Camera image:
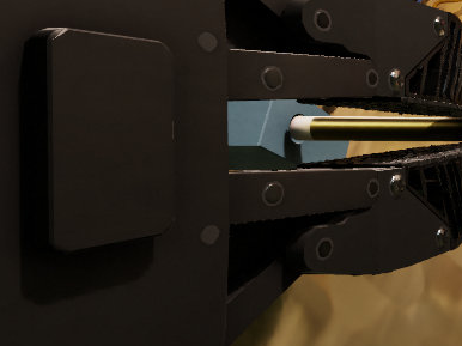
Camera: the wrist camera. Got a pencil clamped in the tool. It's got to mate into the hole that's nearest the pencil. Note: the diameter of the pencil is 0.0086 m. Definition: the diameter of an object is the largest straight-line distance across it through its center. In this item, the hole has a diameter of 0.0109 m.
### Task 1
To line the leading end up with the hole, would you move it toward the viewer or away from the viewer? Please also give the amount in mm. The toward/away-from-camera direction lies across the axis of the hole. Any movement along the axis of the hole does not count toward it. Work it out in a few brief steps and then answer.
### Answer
Leading end at [295, 128], hole at [299, 128]
Gap along the axis ≈ 2.0 mm
Pushed straight in, it lands at [289, 128]
Its miss has a component of 9.6 px toward the viewer
Scale that way ≈ 1.85 px/mm
Offset = 9.6 / 1.85 = 5.2 mm
Final answer: away, 5.2 mm

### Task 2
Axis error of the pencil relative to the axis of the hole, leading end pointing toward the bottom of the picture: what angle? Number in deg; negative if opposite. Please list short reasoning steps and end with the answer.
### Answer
Leading end at [295, 128]
50 mm back along its center line: [446, 129]
If it were straight, that would be at [445, 129]
The difference has a component of 0.3 px toward the top of the picture
At about 2.8 px/mm, that's 0.3 / 2.8 = 0.1 mm
Its rear end leans asin(0.1 / 50) = 0° that way
Final answer: 0
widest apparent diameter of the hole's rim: 30 px
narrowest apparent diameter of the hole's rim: 19 px
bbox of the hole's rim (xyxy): [288, 113, 308, 143]
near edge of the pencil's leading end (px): [287, 128]
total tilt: 1°
